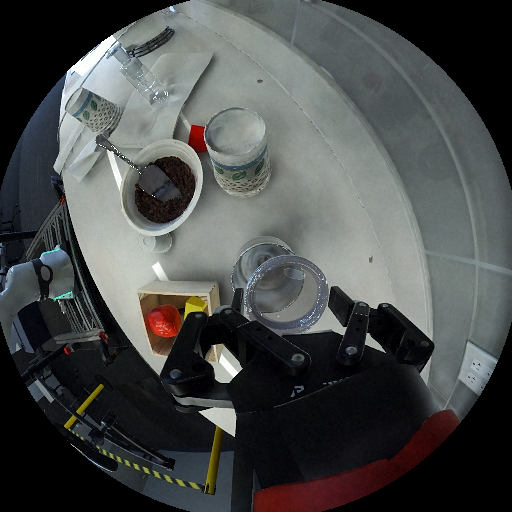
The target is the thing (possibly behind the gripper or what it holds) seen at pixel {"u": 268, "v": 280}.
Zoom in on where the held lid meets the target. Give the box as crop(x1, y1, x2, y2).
crop(190, 210, 370, 390)
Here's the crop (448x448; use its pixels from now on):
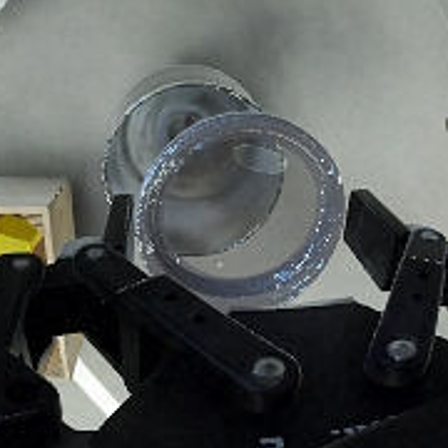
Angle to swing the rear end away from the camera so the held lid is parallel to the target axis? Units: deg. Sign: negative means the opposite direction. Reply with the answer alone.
-6.0
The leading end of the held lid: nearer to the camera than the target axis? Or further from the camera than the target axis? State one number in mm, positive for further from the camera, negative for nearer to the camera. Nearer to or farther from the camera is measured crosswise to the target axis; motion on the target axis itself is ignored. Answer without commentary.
9.9
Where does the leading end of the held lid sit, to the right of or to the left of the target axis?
Right
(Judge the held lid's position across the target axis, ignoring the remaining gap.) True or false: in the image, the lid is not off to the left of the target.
True
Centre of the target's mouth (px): (194, 174)
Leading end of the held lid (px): (237, 204)
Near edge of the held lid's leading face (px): (209, 115)
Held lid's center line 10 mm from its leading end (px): (242, 216)
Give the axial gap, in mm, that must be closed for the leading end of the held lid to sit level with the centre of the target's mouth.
Unclear at this size: probably 18 to 38 mm. A closer look would settle it.
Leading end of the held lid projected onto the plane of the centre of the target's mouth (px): (229, 185)
